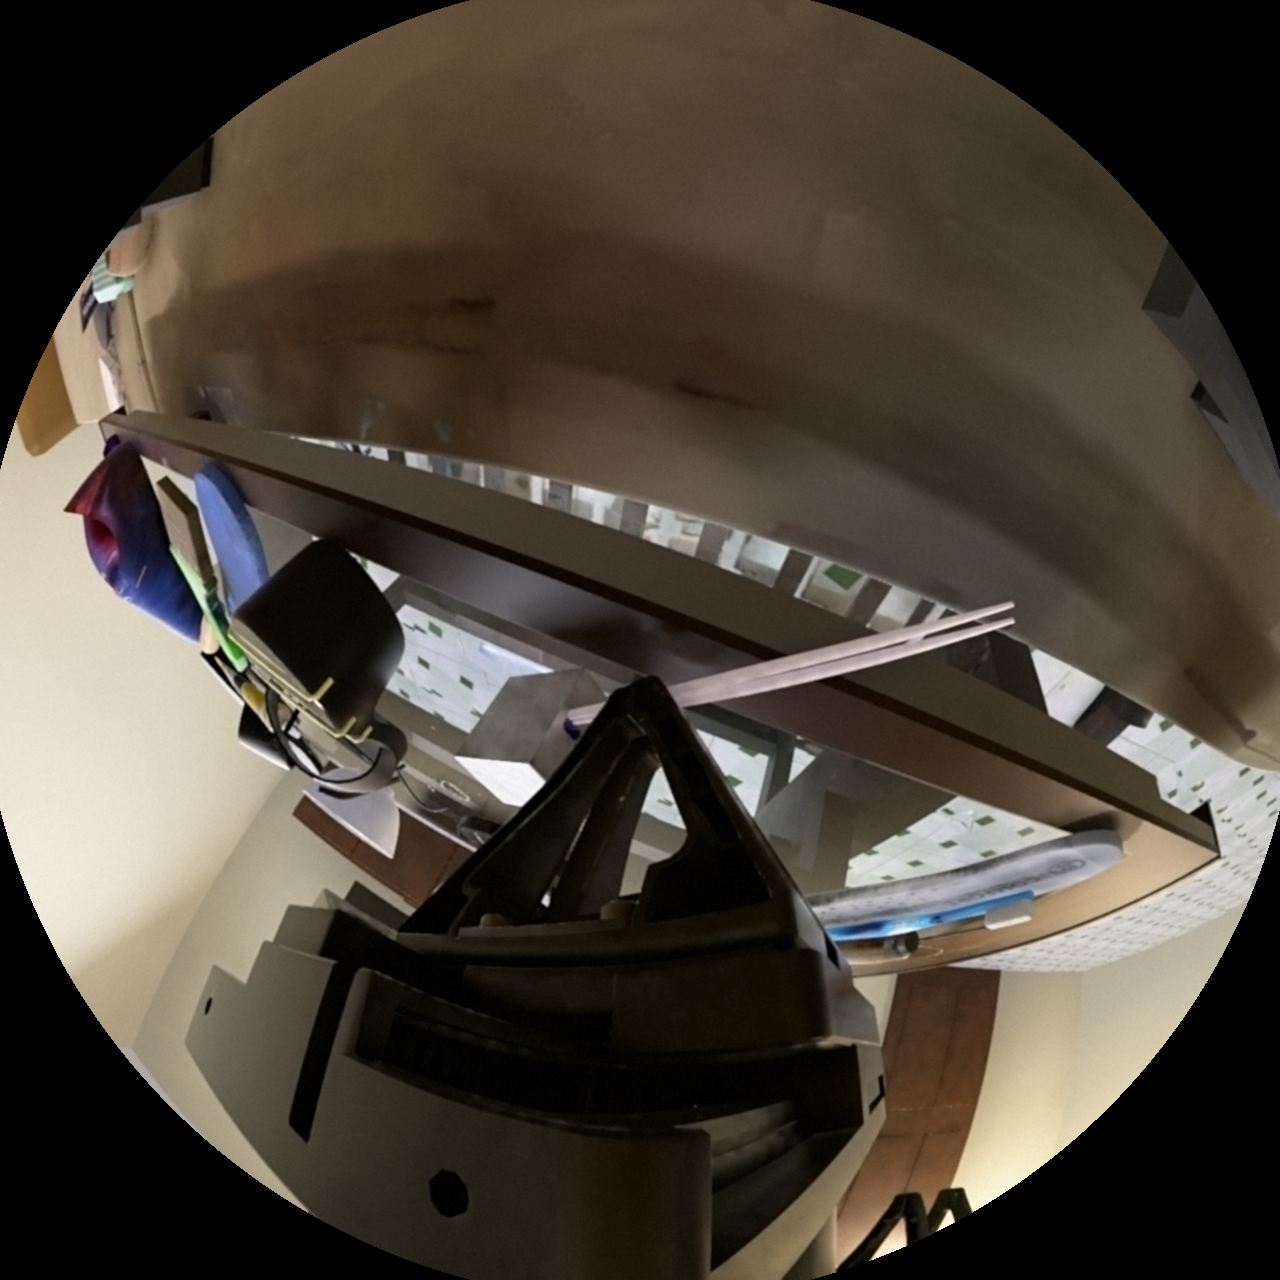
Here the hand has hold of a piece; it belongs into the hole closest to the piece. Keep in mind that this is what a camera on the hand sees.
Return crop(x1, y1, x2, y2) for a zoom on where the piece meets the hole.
crop(510, 660, 610, 760)
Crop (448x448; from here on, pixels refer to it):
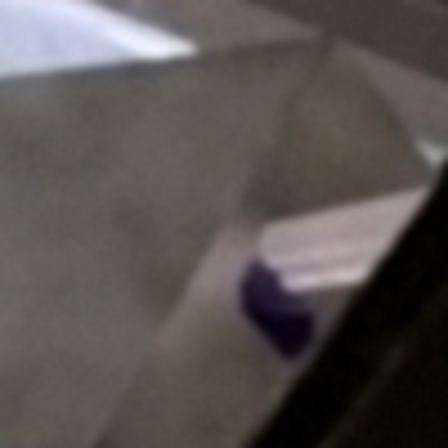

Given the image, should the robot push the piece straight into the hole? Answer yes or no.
No. Tilt the piece's rear end 7° down in the image and 3° towards the camera, pivoting on its leading end. Move the piece 3.4 mm down in the image. Then guide it straight in.
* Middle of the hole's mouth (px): [278, 312]
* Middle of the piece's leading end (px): [285, 257]
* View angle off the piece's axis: 50°
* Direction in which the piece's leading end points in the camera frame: [-0.83, 0.24, 0.50]

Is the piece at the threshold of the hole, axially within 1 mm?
Yes
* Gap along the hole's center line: 0.8 mm
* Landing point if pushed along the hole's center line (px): [275, 258]
